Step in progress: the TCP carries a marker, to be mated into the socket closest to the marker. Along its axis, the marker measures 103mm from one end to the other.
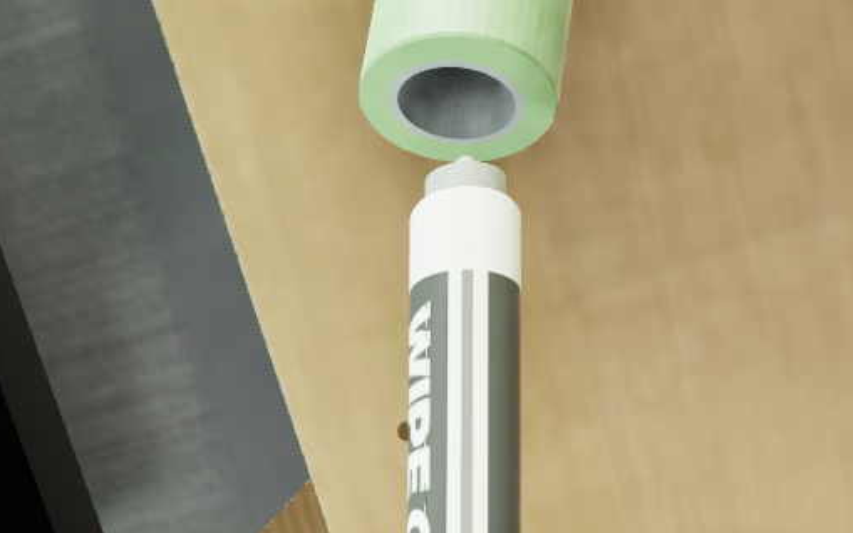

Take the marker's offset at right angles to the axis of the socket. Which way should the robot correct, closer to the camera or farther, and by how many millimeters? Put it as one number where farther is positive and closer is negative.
+5 mm
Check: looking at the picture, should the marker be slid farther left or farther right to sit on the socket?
Farther left
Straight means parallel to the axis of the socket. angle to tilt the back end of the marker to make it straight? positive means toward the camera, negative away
+5°
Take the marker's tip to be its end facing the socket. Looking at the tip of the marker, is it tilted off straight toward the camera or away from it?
Toward
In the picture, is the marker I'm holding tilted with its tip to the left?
Yes
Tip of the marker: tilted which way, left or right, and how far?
8° to the left
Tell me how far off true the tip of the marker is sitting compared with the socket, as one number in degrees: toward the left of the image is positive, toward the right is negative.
8°
